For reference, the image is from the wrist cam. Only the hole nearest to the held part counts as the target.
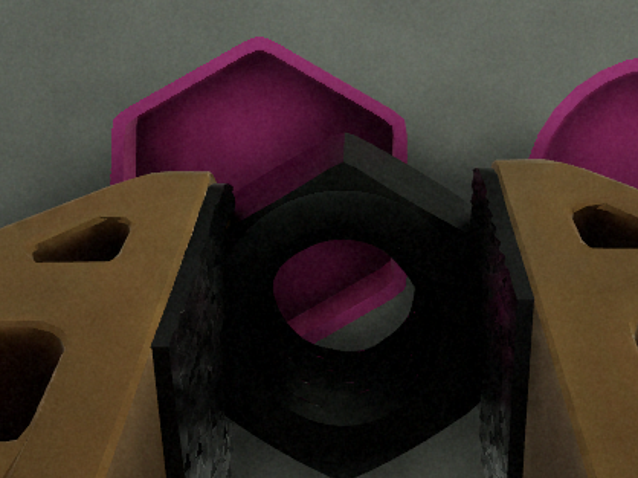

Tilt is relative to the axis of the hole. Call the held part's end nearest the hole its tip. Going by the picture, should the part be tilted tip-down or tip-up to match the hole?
tip-down
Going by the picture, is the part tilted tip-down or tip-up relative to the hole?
tip-up
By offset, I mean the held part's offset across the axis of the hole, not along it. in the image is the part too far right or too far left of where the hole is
too far right
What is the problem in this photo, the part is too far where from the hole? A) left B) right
B
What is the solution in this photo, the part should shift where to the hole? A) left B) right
A
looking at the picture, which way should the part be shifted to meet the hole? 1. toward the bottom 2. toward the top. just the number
2
